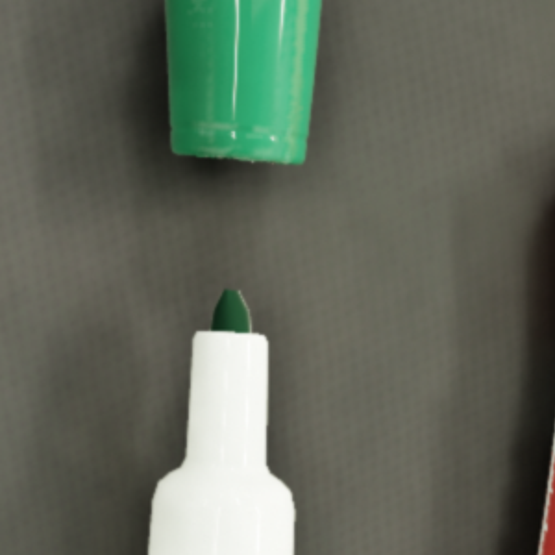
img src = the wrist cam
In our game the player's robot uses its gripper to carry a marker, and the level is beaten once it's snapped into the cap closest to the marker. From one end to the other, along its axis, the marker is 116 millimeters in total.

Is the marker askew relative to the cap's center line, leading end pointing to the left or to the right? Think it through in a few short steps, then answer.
Leading end at (231, 290)
20 mm back along its center line: (225, 458)
If it were straight, that would be at (219, 454)
The difference has a component of 6.8 px to the right
At about 8.35 px/mm, that's 6.8 / 8.35 = 0.8 mm
Its tail end leans asin(0.8 / 20) = 2° that way, so its leading end points to the left
Answer: left
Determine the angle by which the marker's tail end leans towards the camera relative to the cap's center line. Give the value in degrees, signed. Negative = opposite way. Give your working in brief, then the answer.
If it were straight, the marker would be seen about 95° from end-on
It's seen about 87° from end-on
Its tail end leans 95 - 87 = 8° nearer to the camera, so its leading end points further from the camera
Answer: 8
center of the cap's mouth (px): (237, 159)
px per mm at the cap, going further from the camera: 0.1
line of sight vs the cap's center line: 89°
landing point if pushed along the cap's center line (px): (238, 158)
